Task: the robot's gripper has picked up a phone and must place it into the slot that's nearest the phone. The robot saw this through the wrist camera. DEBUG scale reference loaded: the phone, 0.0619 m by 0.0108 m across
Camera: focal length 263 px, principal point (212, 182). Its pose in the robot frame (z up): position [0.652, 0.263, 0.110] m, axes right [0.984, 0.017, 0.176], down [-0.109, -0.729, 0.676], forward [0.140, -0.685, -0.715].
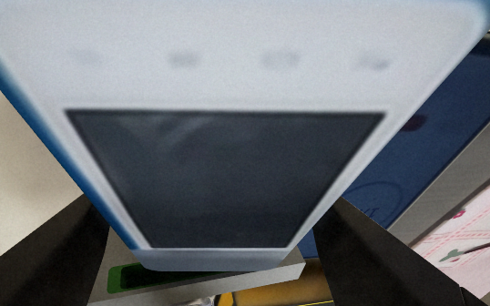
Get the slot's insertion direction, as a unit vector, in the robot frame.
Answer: [0.00, -1.00, 0.00]
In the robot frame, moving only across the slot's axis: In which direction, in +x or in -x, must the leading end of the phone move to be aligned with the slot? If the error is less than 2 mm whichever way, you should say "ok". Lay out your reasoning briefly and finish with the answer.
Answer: Move right ≈ -13.0 mm, along [1.00, 0.00, 0.10]
Move away from the camera ≈ 1.5 mm, along [0.10, 0.00, -1.00]
x: -13.0 × 1.0 + 1.5 × 0.1 = -12.8 mm
Answer: -x
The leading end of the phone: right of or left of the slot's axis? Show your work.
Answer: Leading end at (210, 260), slot at (184, 266)
Gap along the axis ≈ 6.8 mm
Pushed straight in, it lands at (210, 267)
Its miss has a component of 25.7 px right
Scale that way ≈ 1.97 px/mm
Offset = 25.7 / 1.97 = 13.0 mm
Answer: Right
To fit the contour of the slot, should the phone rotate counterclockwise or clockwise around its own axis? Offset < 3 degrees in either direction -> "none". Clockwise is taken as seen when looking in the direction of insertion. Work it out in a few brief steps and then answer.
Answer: Across its leading end, its midline runs from (156, 261) to (264, 260)
Matched to the slot, that would run from (156, 271) to (262, 250)
So it's rolled about 11° clockwise
Answer: Counterclockwise
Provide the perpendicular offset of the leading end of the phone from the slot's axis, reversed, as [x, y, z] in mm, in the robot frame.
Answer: [-12.8, 0.0, -2.7]
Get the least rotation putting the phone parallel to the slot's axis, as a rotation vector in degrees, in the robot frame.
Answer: [-15, 0, -3]
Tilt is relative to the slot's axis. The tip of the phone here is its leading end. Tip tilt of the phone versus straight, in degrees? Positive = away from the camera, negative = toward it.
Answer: +15°
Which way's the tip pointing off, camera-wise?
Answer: Away from the camera.
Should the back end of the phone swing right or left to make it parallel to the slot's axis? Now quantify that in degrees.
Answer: 1 degree right
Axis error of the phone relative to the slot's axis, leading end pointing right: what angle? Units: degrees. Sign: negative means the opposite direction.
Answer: +1
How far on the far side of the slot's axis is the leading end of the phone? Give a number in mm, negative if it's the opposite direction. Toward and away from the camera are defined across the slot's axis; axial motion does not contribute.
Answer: -1.5
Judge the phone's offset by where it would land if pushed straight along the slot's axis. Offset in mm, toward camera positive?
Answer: 1.5 mm
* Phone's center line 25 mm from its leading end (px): (211, 244)
